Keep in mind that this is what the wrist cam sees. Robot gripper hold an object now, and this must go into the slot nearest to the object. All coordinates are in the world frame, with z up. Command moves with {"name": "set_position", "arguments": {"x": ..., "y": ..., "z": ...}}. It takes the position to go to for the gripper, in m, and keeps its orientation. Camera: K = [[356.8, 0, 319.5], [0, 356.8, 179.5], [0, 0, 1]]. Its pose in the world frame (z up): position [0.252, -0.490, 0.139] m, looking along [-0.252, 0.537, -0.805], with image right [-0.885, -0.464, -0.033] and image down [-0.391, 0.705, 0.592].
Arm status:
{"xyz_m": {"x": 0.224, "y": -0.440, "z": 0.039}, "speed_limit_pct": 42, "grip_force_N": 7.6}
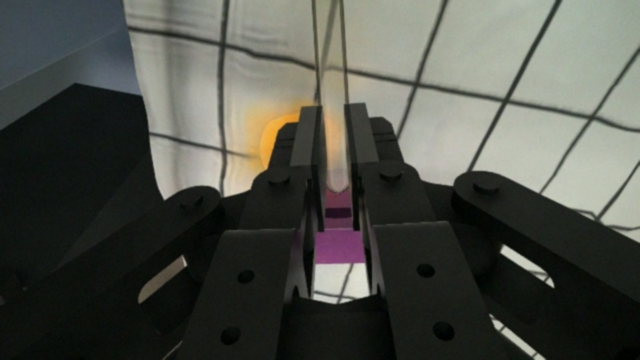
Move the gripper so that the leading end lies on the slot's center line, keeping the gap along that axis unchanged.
{"name": "set_position", "arguments": {"x": 0.224, "y": -0.440, "z": 0.034}}
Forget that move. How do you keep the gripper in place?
{"name": "set_position", "arguments": {"x": 0.224, "y": -0.440, "z": 0.039}}
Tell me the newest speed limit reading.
42%
